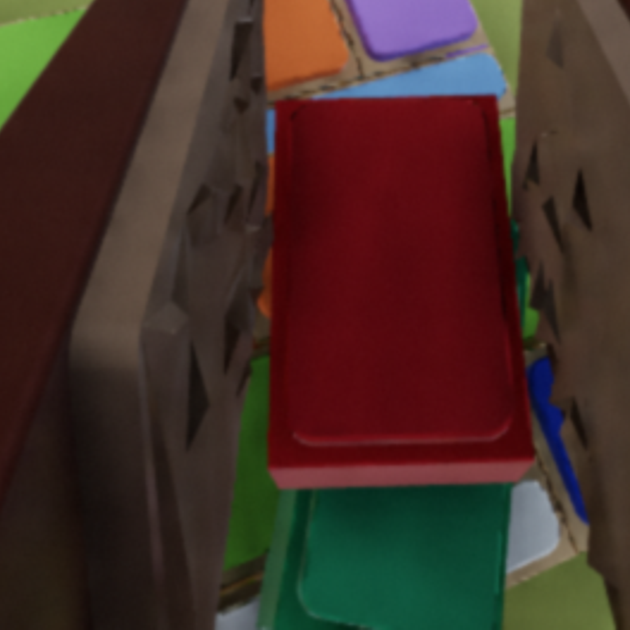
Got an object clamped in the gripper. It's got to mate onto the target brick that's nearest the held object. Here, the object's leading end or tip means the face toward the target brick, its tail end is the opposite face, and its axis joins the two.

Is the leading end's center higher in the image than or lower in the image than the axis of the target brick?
Higher
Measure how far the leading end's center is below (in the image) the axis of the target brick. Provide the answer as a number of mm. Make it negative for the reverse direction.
-6
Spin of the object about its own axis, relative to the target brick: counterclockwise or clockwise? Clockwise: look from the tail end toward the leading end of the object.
Counterclockwise
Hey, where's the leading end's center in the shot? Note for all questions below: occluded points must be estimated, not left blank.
[390, 302]
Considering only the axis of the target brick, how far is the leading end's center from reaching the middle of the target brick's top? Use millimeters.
5 mm
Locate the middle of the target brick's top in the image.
[424, 397]
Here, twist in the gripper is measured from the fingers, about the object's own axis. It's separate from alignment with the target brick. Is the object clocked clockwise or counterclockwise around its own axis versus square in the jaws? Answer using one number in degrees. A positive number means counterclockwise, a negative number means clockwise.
1
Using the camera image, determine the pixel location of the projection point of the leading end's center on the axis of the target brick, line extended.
[441, 386]
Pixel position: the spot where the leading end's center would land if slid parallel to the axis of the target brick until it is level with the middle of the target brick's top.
[376, 317]
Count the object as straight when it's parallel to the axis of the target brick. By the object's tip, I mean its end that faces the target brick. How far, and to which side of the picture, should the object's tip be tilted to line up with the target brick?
13° to the left
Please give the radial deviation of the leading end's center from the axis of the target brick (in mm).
7 mm
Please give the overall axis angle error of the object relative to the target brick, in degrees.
13°
